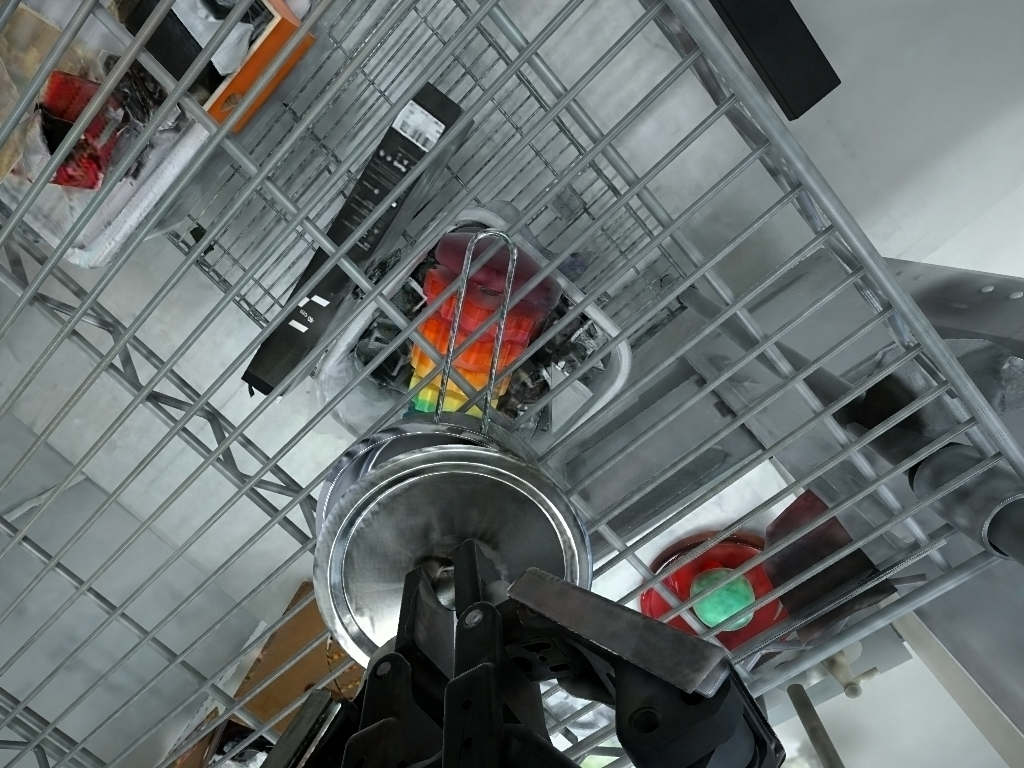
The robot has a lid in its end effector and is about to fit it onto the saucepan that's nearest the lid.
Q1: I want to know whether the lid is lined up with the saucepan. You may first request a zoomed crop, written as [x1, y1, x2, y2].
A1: [200, 268, 700, 768]
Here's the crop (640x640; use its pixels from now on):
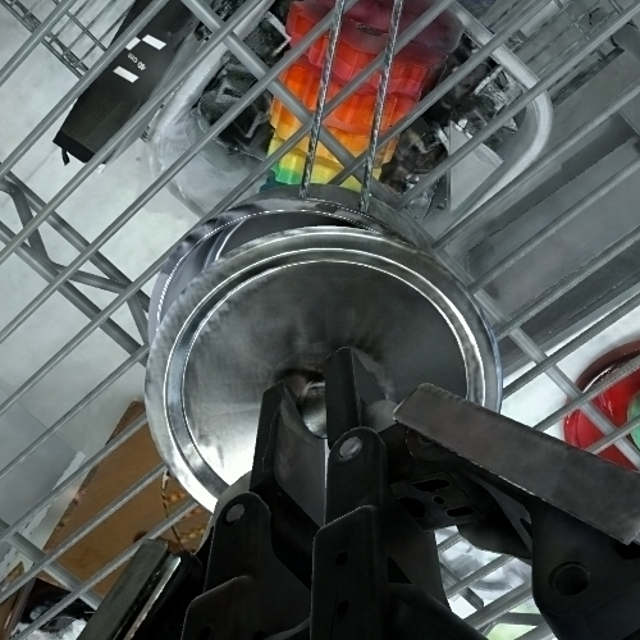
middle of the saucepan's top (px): [303, 348]
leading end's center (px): [327, 392]
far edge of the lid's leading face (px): [283, 540]
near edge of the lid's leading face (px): [374, 230]
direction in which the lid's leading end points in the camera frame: [-0.06, -0.21, 0.97]
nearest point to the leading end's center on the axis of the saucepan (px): [289, 387]
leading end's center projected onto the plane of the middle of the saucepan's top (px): [337, 353]
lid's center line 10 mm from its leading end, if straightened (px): [320, 416]

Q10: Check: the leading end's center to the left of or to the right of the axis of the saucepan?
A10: right

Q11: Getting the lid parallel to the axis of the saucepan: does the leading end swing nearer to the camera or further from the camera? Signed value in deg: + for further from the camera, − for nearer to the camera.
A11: -8

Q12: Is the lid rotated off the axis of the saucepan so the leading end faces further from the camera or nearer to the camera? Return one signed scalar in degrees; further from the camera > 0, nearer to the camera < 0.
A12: 8

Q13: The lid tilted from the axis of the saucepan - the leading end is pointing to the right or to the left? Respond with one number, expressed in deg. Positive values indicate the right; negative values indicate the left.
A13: -6

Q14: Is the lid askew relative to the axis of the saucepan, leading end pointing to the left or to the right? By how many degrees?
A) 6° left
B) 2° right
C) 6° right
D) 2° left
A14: A
